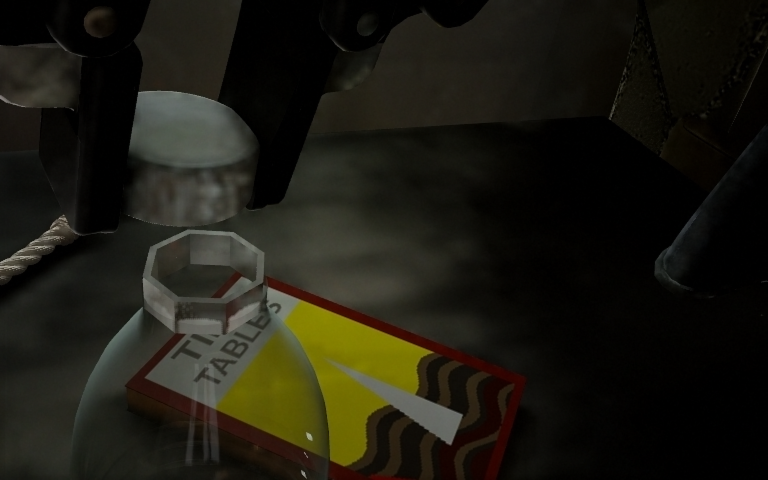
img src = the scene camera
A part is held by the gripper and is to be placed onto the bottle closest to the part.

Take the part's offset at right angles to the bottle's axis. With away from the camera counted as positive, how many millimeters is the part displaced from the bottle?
5.3 mm
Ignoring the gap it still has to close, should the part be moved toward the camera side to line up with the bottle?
Yes
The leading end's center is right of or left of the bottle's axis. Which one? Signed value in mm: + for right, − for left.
-6.0
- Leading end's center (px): (174, 180)
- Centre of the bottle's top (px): (206, 263)
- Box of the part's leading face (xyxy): [90, 140, 252, 227]
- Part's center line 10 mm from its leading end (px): (179, 135)
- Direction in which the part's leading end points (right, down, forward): [-0.26, 0.78, 0.57]
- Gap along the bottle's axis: 16.2 mm
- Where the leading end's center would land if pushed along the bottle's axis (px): (175, 248)
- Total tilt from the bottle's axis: 6°
